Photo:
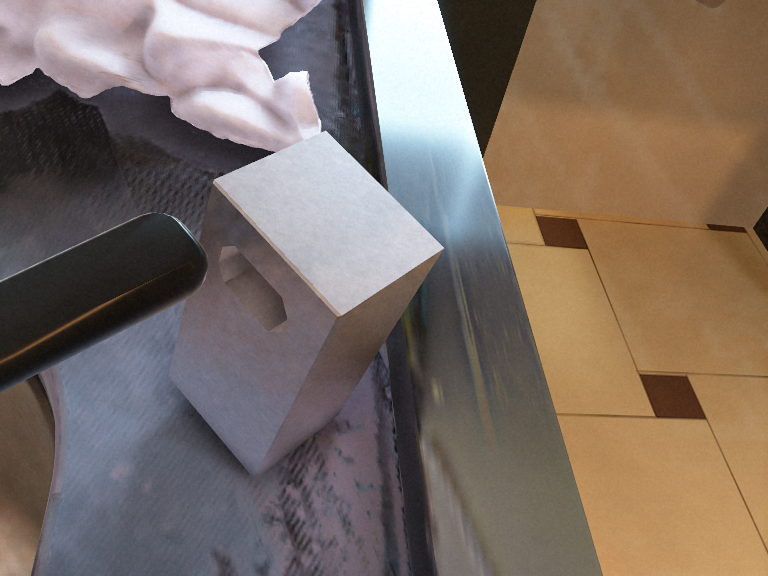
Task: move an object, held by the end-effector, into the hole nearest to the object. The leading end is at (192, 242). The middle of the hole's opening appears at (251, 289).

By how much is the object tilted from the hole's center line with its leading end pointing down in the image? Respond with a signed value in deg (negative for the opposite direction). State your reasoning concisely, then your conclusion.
Leading end at (192, 242)
30 mm back along its center line: (44, 313)
If it were straight, that would be at (45, 313)
The difference has a component of 1.2 px up in the image
At about 6.05 px/mm, that's 1.2 / 6.05 = 0.2 mm
Its back end leans asin(0.2 / 30) = 0° that way
So: 0

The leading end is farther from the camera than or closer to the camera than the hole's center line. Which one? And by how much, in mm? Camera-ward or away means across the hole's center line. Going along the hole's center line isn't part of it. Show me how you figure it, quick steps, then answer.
Leading end at (192, 242), hole at (251, 289)
Gap along the axis ≈ 3.9 mm
Pushed straight in, it lands at (208, 233)
Its miss has a component of 10.7 px farther from the camera
Scale that way ≈ 2.51 px/mm
Offset = 10.7 / 2.51 = 4.3 mm
So: Farther, 4.3 mm

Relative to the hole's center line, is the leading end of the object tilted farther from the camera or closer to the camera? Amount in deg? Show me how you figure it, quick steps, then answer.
If it were straight, the object would be seen about 63° from end-on
It's seen about 65° from end-on
Its back end leans 65 - 63 = 2° farther from the camera, so its leading end points closer to the camera
So: Closer, 2°

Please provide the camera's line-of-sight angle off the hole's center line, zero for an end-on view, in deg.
61°

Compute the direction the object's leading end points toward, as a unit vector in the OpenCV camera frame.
[0.68, -0.44, 0.59]

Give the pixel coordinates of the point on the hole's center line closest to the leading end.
(235, 298)
